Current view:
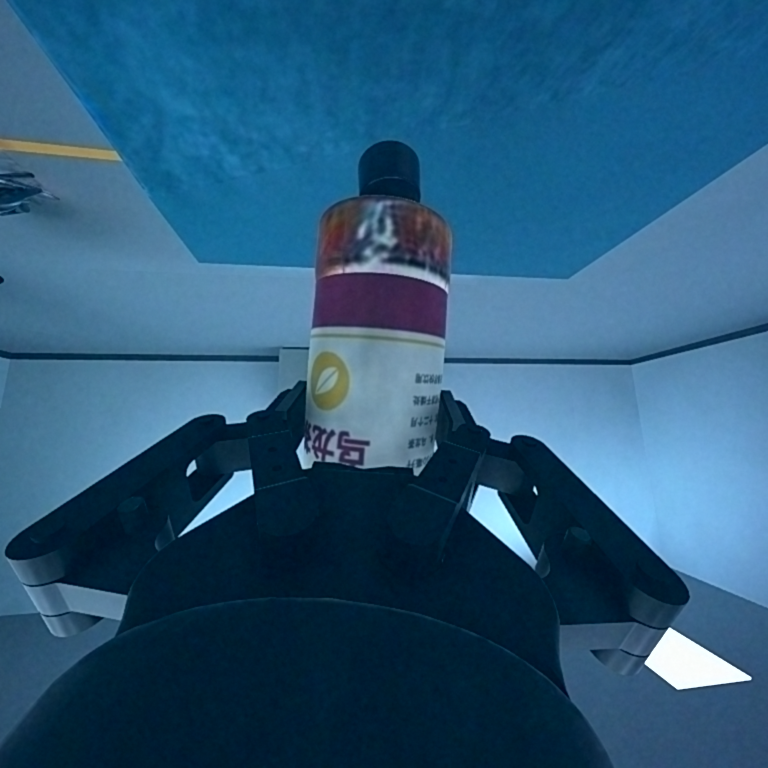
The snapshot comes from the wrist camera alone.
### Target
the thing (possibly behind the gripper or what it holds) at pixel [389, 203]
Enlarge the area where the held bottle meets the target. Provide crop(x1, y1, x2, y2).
crop(130, 130, 530, 530)
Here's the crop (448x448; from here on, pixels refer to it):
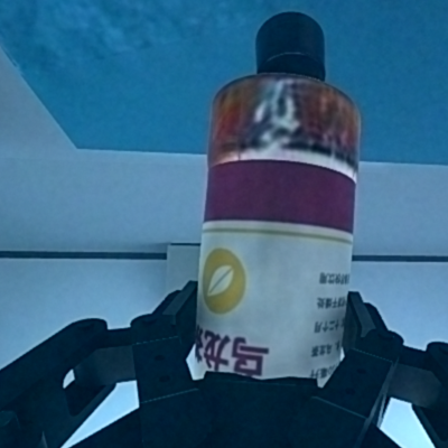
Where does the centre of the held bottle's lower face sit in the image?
(286, 109)
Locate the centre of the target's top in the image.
(291, 81)
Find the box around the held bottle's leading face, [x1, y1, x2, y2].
[216, 68, 354, 136]
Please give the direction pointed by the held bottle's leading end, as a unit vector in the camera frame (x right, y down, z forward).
[0.08, -0.99, -0.06]
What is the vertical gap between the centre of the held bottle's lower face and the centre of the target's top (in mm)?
14.0 mm
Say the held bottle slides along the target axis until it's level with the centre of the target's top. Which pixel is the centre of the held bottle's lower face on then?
(285, 80)
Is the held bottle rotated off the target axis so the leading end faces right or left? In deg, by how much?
Right, 6°
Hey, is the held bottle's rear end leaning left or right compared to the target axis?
Left
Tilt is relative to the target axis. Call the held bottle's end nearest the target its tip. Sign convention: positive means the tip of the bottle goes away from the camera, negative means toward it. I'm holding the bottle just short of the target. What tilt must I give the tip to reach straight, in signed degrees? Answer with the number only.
13
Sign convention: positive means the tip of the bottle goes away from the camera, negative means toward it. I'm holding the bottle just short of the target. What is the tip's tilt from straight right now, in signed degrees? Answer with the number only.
-13
